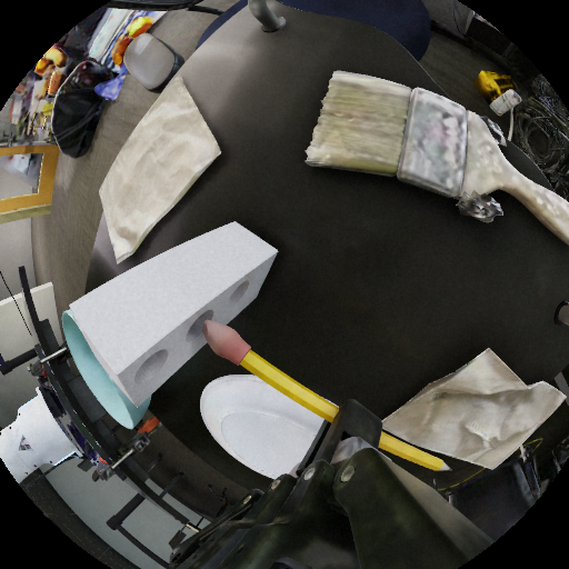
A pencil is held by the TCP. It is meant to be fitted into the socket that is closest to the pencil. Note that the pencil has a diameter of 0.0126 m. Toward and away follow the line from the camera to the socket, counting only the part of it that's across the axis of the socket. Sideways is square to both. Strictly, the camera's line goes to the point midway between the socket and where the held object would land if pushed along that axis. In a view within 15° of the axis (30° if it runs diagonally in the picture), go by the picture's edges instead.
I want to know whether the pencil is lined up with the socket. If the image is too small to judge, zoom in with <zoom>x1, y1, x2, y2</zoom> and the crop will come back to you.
<zoom>160, 270, 280, 390</zoom>
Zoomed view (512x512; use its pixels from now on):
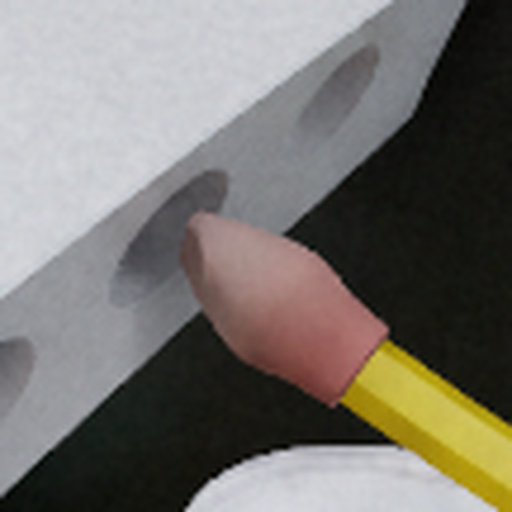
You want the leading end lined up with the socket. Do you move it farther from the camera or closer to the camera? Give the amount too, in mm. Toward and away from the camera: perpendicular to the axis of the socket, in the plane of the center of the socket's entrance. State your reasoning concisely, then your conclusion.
Leading end at (186, 234), socket at (170, 239)
Gap along the axis ≈ 1.4 mm
Pushed straight in, it lands at (176, 224)
Its miss has a component of 5.0 px closer to the camera
Scale that way ≈ 3.14 px/mm
Offset = 5.0 / 3.14 = 1.6 mm
Answer: farther, 1.6 mm
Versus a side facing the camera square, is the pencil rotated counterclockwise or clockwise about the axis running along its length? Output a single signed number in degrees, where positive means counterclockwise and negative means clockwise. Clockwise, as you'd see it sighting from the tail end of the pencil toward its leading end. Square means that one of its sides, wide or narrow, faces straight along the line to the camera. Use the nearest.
-31
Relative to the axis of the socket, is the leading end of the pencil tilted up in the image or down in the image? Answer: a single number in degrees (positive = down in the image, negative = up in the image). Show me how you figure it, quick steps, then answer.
Leading end at (186, 234)
30 mm back along its center line: (435, 421)
If it were straight, that would be at (430, 429)
The difference has a component of 9.6 px up in the image
At about 10.45 px/mm, that's 9.6 / 10.45 = 0.9 mm
Its tail end leans asin(0.9 / 30) = 2° that way, so its leading end points down in the image
Answer: +2
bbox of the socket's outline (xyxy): [108, 168, 229, 307]
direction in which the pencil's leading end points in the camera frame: [-0.81, -0.57, 0.08]
